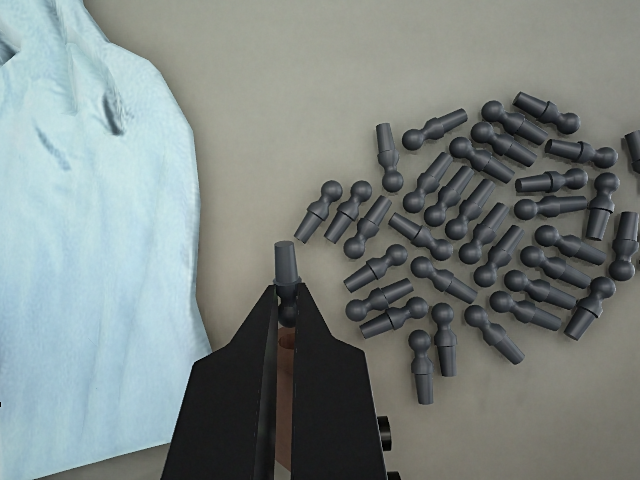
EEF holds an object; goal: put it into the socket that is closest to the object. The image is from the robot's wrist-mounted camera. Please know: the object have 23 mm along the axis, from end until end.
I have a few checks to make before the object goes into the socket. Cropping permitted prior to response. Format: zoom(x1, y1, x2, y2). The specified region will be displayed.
zoom(220, 200, 380, 360)
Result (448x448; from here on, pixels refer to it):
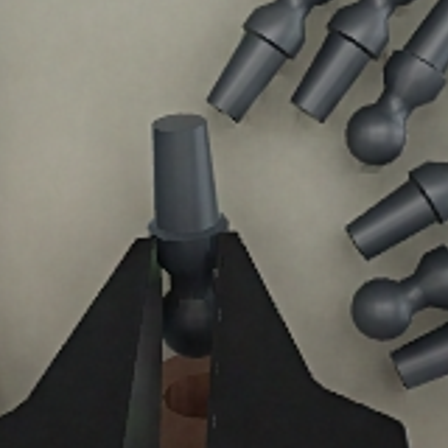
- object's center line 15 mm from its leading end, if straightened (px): [190, 205]
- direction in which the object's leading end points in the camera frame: [0.05, 0.94, 0.33]
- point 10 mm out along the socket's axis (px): [201, 299]
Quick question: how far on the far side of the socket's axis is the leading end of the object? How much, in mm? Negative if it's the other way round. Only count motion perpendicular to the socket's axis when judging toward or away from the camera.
-0.4
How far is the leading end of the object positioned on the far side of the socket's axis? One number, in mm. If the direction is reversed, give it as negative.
-0.4
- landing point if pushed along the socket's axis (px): [201, 397]
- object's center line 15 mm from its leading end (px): [186, 206]
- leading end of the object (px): [198, 353]
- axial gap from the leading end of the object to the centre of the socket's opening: 4.6 mm
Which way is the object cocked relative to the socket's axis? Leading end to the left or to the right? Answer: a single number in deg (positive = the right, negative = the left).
1
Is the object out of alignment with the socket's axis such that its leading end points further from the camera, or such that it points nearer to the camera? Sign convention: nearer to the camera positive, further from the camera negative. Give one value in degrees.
-1
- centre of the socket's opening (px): [206, 394]
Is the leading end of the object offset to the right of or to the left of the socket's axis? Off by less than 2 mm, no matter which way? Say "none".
none
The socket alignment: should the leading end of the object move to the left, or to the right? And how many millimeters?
0.5 mm right
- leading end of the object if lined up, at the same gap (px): [204, 351]
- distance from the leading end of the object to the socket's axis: 0.6 mm
